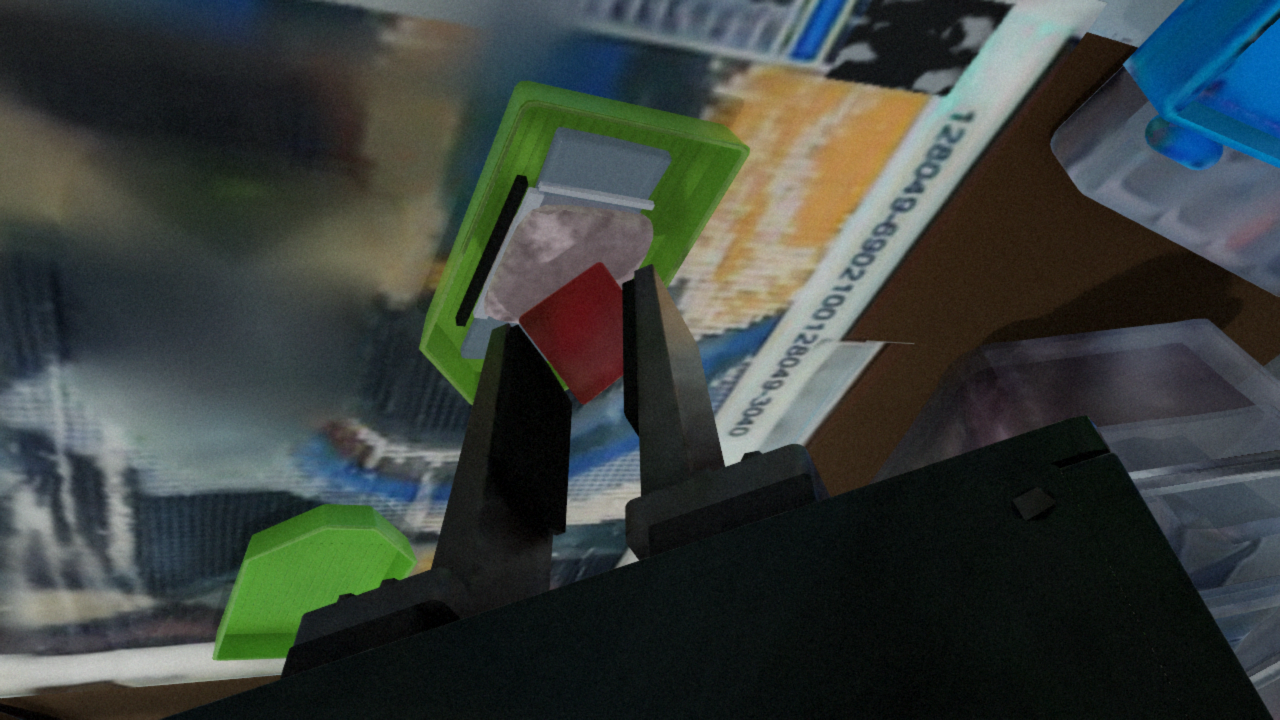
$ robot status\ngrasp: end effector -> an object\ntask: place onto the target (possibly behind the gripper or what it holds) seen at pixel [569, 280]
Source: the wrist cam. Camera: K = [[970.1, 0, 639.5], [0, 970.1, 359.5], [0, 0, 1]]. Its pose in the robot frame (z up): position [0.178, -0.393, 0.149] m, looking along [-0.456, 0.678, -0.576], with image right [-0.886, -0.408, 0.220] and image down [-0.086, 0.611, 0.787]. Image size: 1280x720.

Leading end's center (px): (592, 333)
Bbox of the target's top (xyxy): [483, 216, 658, 334]
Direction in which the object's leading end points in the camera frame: [0.10, -0.40, 0.91]
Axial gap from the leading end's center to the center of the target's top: 12.2 mm
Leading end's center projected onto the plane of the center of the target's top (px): (581, 290)

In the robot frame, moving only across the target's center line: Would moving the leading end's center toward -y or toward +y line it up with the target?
-y

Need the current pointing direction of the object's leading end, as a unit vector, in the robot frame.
[-0.47, 0.33, -0.82]

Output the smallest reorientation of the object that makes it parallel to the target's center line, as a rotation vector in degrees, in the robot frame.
[-20, -29, 0]

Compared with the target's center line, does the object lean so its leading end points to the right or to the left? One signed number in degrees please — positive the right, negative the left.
+14

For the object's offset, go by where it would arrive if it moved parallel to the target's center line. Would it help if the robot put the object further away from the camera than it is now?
No

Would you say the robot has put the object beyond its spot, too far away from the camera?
Yes

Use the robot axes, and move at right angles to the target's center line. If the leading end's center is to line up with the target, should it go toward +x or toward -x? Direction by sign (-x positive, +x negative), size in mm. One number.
-3.9

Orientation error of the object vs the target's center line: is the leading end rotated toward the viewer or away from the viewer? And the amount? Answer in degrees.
33 degrees away
